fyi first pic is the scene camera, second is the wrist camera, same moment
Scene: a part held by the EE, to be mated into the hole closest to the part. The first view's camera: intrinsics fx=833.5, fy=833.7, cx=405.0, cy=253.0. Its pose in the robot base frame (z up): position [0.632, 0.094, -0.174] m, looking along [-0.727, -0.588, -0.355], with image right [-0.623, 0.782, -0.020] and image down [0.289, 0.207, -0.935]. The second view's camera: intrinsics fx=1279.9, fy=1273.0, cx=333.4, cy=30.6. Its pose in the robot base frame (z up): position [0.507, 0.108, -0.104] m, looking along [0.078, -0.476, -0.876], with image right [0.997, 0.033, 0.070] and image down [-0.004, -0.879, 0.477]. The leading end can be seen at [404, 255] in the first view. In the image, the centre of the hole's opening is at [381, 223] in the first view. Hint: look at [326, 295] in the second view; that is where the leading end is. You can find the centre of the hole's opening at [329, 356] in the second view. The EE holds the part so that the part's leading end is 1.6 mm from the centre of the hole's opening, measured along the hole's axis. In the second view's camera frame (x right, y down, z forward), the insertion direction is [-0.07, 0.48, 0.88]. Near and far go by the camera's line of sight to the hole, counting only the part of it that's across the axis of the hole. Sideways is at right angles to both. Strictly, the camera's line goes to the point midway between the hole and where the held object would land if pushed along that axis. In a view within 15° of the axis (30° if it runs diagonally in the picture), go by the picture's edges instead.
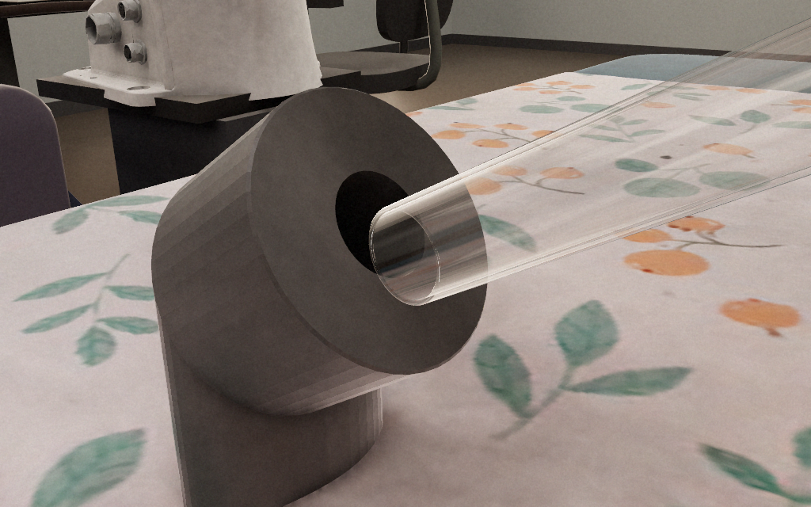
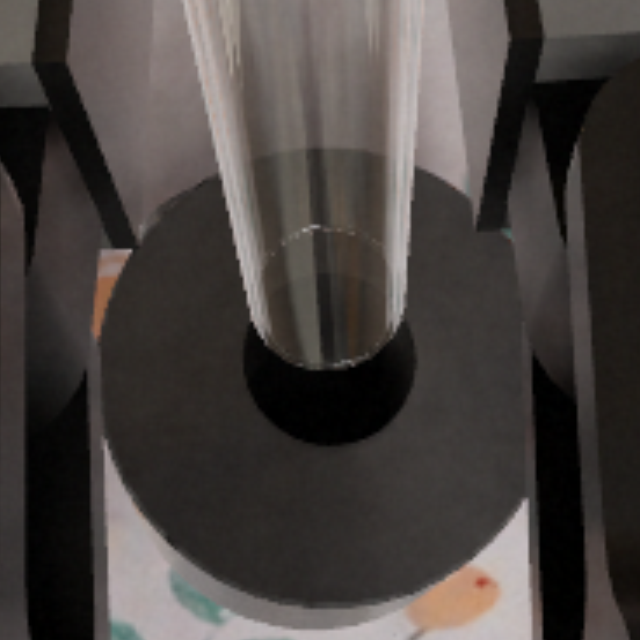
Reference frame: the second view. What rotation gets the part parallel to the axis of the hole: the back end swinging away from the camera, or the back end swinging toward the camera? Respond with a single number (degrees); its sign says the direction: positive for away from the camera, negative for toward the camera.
-3

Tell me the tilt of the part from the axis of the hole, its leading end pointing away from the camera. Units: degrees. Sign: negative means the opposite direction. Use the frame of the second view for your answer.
-3

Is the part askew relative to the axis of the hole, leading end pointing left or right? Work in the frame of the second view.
right

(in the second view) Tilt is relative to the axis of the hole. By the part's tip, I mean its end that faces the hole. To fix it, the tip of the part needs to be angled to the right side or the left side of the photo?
It needs to be angled to the left side.

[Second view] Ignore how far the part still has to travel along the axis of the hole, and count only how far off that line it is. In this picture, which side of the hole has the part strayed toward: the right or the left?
It has strayed toward the left.

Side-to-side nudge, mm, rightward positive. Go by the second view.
2.0 mm

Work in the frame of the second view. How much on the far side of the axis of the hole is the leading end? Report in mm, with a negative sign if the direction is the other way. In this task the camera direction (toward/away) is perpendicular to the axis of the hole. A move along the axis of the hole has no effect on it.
+7.1

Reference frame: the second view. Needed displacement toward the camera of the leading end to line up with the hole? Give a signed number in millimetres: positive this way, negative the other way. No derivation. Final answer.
+7.1
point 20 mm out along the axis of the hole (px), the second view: [341, 310]
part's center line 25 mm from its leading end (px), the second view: [320, 212]
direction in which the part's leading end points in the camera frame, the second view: [0.02, 0.54, 0.84]
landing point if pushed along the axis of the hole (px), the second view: [326, 299]
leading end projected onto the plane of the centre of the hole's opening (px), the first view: [399, 258]

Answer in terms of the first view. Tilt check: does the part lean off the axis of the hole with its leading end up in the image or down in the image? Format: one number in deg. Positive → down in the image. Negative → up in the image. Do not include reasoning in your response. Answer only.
-5

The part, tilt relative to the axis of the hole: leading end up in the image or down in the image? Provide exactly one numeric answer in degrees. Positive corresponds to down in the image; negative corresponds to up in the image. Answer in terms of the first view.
-5

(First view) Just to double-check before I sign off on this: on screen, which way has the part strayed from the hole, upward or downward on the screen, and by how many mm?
Downward, 7.3 mm

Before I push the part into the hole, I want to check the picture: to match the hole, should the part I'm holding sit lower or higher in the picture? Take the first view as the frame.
higher
